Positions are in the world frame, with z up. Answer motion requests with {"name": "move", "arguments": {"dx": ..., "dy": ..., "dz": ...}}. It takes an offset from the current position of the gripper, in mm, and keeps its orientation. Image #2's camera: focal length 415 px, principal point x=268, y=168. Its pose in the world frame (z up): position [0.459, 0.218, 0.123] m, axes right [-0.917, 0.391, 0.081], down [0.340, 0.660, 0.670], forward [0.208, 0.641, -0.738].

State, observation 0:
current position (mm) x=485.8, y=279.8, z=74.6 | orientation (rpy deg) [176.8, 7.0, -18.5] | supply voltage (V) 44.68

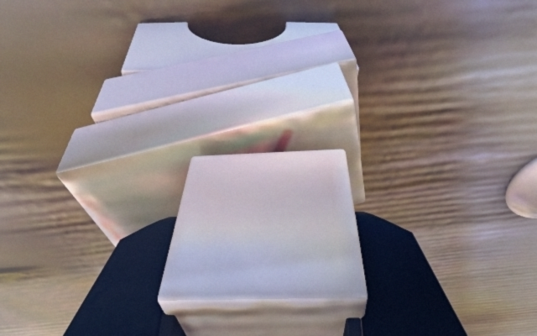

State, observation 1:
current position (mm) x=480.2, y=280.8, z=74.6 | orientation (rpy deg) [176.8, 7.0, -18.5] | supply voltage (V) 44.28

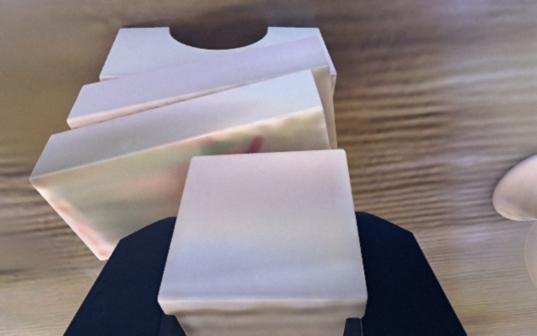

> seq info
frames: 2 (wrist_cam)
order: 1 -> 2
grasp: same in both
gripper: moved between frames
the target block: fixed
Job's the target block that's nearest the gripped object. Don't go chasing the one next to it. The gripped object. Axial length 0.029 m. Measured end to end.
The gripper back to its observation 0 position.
{"name": "move", "arguments": {"dx": 5.6, "dy": -1.0, "dz": 0.0}}
